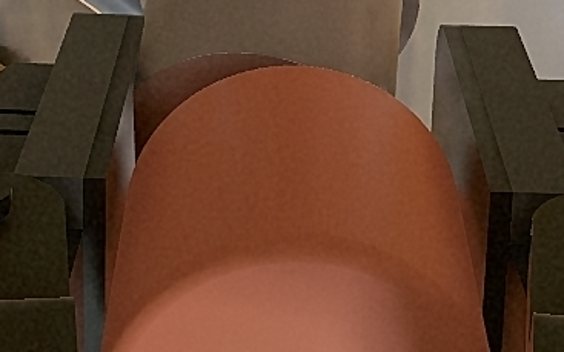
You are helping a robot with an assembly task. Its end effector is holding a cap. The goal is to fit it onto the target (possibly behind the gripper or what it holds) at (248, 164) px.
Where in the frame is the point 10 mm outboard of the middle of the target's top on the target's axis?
(234, 250)
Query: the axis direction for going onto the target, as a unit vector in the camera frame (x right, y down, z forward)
[0.12, -0.53, 0.84]
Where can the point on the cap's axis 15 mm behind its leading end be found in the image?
(293, 317)
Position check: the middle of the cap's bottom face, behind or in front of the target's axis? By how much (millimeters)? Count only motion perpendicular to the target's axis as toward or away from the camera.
in front, 0.5 mm
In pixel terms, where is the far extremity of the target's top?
(234, 265)
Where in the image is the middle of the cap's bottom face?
(292, 220)
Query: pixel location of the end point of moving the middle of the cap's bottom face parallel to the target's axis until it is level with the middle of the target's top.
(299, 167)
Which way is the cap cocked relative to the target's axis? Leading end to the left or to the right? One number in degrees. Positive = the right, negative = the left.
-4
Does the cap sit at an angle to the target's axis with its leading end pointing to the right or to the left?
left
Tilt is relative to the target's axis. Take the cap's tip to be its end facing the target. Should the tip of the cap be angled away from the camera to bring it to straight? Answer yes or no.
no
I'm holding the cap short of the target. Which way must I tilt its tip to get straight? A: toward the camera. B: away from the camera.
A
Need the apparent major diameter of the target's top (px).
285 px
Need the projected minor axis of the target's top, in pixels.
211 px
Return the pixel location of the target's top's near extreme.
(263, 53)
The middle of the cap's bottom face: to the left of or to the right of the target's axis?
right
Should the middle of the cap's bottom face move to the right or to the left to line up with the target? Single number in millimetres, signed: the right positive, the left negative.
-4.2
